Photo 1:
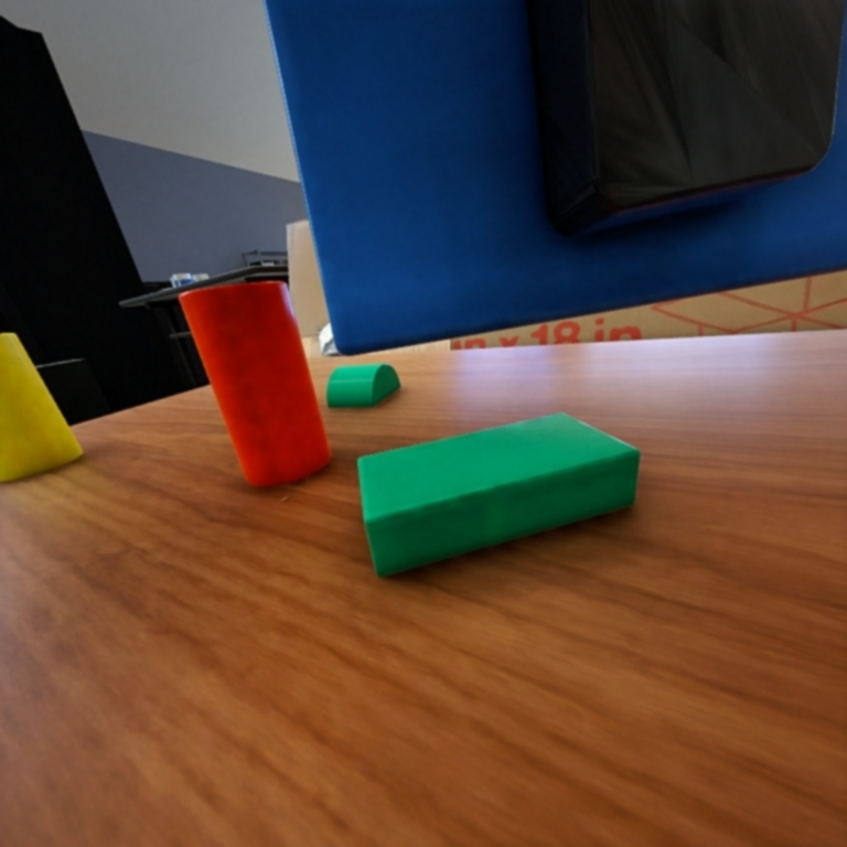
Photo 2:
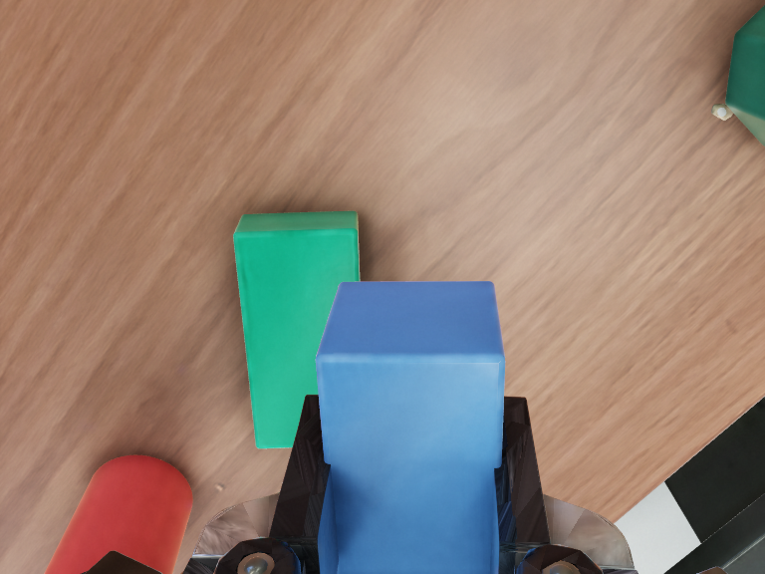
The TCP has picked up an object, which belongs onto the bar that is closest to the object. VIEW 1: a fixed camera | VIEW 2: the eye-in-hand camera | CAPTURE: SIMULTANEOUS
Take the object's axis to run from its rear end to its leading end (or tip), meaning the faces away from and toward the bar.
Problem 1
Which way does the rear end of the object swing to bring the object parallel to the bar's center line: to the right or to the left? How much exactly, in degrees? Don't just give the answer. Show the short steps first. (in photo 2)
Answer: Leading end at x=418, y=412
20 mm back along its center line: x=415, y=476
If it were straight, that would be at x=427, y=476
The difference has a component of 11.9 px to the left
At about 5.55 px/mm, that's 11.9 / 5.55 = 2.1 mm
Its rear end leans asin(2.1 / 20) = 6° that way, so its leading end points to the right
Answer: right, 6°

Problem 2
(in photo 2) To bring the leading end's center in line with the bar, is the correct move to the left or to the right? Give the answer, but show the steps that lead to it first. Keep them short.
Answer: Leading end at x=418, y=412, bar at x=303, y=347
Gap along the axis ≈ 31.9 mm
Pushed straight on, it lands at x=408, y=337
Its miss has a component of 105.5 px to the right
Scale that way ≈ 4.1 px/mm
Offset = 105.5 / 4.1 = 25.7 mm
Answer: left

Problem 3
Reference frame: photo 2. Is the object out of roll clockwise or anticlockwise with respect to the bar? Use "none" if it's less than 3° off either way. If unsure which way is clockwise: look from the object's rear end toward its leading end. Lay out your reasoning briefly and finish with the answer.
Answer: Across its leading end, its midline runs from x=347, y=411 to x=490, y=413
Matched to the bar, that would run from x=347, y=410 to x=490, y=414
So it's rolled about 1° anticlockwise
Answer: none

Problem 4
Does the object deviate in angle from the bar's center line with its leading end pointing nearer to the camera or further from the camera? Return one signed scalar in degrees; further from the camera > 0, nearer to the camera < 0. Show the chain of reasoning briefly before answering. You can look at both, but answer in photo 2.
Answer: If it were straight, the object would be seen about 35° from end-on
It's seen about 35° from end-on
Its rear end leans 35 - 35 = 0°
Answer: 0

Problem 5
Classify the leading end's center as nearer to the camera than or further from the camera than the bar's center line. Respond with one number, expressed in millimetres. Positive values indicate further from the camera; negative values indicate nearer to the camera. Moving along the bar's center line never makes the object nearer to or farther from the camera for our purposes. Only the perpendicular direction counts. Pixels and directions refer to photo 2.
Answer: -2.9

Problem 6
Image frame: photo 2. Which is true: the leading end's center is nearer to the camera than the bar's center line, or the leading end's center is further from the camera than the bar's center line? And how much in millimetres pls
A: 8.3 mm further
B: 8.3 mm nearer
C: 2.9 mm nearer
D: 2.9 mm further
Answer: C

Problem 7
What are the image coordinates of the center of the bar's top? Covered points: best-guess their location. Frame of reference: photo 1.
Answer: x=485, y=453

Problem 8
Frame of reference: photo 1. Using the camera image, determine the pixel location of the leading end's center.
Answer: x=558, y=317

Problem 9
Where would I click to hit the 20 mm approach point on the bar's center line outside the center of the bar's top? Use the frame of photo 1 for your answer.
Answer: x=479, y=371

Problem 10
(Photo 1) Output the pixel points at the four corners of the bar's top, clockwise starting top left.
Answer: x=355, y=456, x=562, y=410, x=644, y=449, x=362, y=522

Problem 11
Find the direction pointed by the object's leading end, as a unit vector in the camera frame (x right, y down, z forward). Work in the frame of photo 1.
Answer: [0.16, 0.95, 0.26]

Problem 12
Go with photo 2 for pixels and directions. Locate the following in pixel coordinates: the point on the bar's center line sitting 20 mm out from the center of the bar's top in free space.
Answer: x=297, y=393

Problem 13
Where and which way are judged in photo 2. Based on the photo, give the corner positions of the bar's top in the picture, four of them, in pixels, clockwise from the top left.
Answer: x=230, y=232, x=358, y=228, x=366, y=447, x=255, y=451

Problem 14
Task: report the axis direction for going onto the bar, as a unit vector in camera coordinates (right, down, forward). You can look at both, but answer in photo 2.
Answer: [-0.03, -0.42, 0.91]

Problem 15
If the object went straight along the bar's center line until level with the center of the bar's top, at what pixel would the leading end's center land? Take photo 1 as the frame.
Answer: x=557, y=512

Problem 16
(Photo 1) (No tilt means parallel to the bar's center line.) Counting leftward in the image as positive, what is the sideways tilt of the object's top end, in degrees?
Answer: 3°
